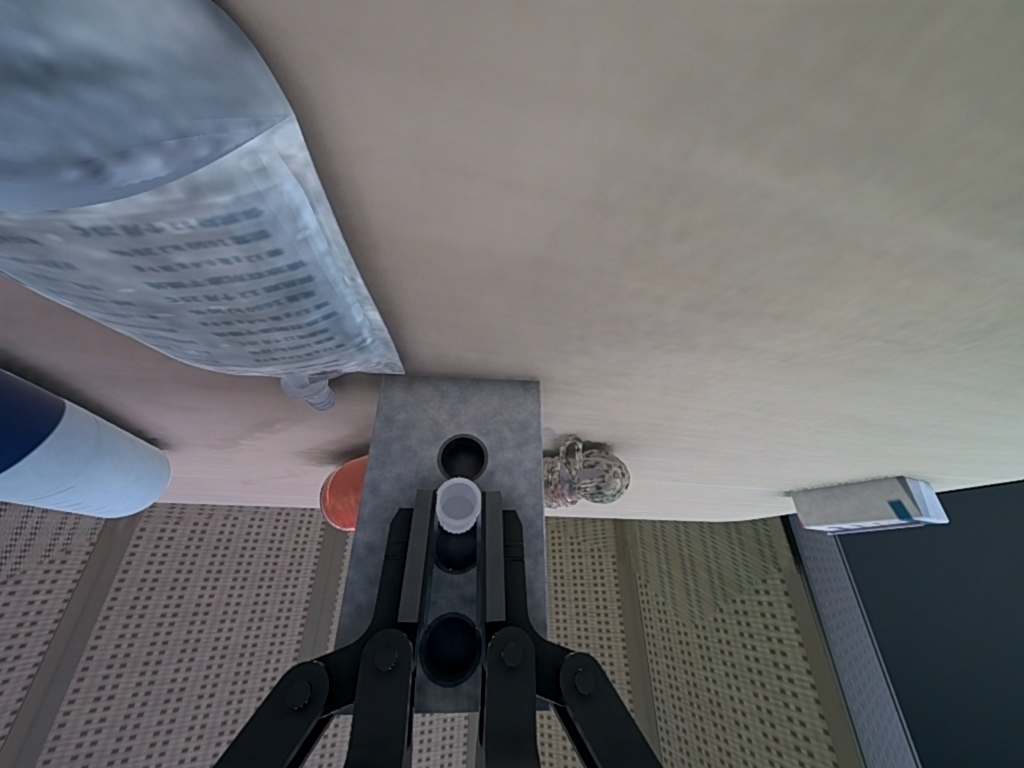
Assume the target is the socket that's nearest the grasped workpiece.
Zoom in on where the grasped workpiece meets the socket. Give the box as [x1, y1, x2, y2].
[380, 420, 550, 590]
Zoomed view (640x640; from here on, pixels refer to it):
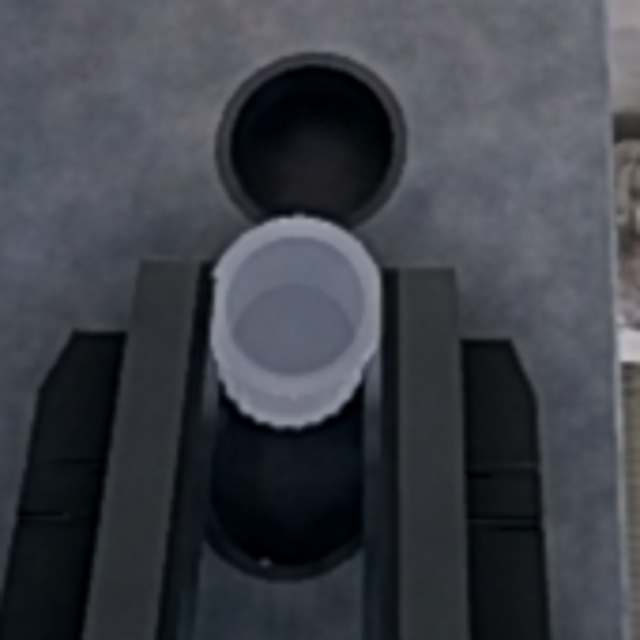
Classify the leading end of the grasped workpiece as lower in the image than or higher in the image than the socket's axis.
Higher
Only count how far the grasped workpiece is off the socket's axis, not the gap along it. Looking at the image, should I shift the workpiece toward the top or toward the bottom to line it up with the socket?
Shift it toward the bottom of the image.
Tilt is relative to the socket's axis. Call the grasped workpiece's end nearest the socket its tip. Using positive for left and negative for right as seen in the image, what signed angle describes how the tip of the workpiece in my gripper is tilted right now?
3°
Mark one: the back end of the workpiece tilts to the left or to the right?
right
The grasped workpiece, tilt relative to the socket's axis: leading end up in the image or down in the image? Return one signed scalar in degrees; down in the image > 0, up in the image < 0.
6
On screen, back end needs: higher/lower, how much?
Lower, 6°
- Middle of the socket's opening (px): (291, 464)
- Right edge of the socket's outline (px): (383, 465)
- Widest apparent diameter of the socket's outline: 201 px
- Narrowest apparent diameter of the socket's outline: 182 px
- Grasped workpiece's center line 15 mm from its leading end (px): (294, 310)
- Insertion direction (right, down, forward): [-0.08, 0.45, 0.89]
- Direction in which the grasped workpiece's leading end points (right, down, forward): [-0.14, 0.53, 0.84]
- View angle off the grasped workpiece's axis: 13°
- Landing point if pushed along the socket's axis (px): (297, 365)
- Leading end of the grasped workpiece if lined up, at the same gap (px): (286, 457)
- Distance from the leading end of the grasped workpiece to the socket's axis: 9 mm
